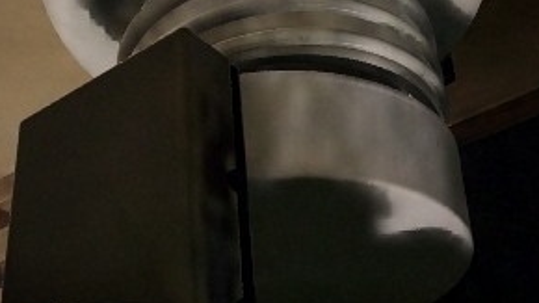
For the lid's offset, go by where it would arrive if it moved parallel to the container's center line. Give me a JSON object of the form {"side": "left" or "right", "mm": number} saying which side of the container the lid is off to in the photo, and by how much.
{"side": "left", "mm": 1.5}
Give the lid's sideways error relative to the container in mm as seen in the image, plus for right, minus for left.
-1.5 mm
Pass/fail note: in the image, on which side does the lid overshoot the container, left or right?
Left
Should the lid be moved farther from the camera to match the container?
No
